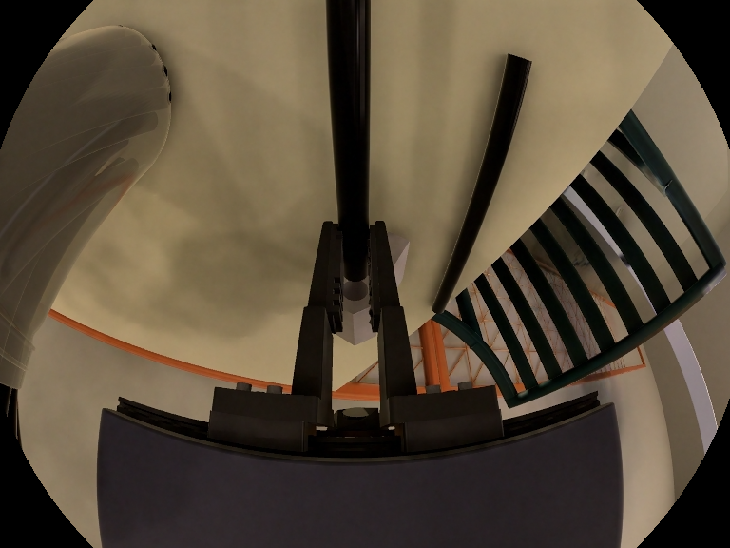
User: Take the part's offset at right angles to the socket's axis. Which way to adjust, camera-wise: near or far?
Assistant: Far.
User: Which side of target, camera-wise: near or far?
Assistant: Near.
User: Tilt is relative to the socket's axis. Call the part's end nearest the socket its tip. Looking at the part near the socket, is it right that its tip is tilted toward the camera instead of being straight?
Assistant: Yes
